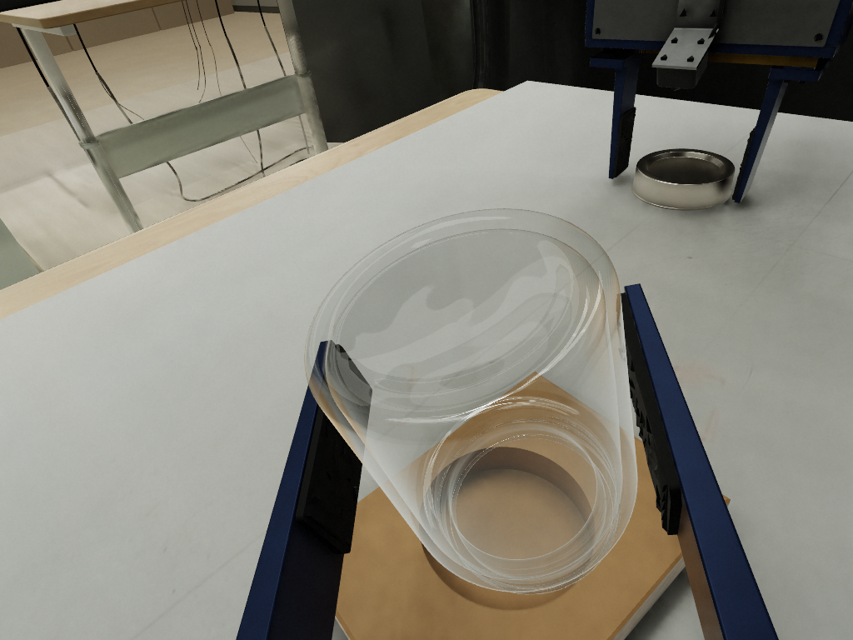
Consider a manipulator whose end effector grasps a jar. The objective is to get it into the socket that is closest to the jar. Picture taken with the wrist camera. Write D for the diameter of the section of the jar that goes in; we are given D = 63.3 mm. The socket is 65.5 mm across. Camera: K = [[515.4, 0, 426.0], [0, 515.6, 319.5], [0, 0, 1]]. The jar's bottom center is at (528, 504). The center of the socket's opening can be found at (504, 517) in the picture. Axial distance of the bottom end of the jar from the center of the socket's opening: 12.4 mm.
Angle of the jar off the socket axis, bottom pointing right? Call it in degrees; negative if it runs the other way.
11
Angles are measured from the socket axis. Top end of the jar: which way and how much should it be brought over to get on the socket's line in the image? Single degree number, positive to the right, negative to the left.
11°
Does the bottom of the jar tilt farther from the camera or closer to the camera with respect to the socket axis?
farther
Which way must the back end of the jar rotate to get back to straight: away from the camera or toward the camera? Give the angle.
Away from the camera, 5°
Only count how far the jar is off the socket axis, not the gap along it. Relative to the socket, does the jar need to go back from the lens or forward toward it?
Back from the lens, 1.6 mm.
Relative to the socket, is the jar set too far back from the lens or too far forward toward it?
Too far forward toward the lens, 1.6 mm.
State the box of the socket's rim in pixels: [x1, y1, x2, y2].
[419, 446, 594, 609]
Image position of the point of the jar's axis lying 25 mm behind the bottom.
(514, 468)
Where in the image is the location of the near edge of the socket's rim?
(504, 609)
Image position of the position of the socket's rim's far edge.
(504, 446)
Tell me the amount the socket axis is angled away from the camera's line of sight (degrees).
30
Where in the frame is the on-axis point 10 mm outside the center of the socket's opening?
(504, 503)
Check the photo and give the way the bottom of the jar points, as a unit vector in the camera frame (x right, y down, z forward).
[0.31, 0.70, 0.64]
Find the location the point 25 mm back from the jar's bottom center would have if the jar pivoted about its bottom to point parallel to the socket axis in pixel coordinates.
(528, 463)
